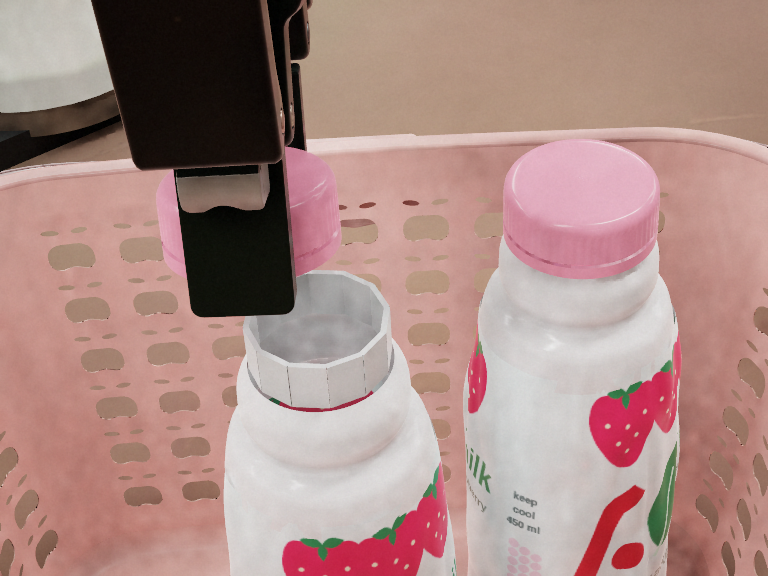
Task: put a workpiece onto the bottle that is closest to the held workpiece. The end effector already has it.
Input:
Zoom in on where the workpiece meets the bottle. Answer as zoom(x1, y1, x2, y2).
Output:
zoom(120, 146, 550, 576)
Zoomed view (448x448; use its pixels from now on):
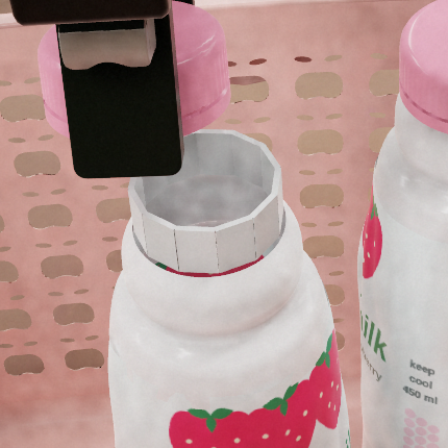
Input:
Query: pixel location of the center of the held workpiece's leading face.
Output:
(138, 101)
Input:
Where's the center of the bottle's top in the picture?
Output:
(204, 177)
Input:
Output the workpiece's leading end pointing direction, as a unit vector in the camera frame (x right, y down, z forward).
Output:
[0.06, 0.87, 0.48]
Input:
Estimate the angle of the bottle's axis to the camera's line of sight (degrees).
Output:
49°
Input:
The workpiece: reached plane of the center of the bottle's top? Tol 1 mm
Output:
no
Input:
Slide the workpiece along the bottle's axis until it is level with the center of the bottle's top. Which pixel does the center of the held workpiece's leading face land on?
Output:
(148, 173)
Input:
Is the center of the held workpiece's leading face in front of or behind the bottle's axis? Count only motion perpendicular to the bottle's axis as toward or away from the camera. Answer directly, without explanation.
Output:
behind
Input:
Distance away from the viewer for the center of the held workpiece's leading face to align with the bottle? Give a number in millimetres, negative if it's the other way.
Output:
-3.9
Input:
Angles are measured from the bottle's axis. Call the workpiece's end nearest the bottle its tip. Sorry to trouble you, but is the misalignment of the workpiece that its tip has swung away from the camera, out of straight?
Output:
No
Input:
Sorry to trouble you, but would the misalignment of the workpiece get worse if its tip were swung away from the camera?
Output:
No
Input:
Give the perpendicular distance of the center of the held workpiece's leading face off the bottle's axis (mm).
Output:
13.0 mm
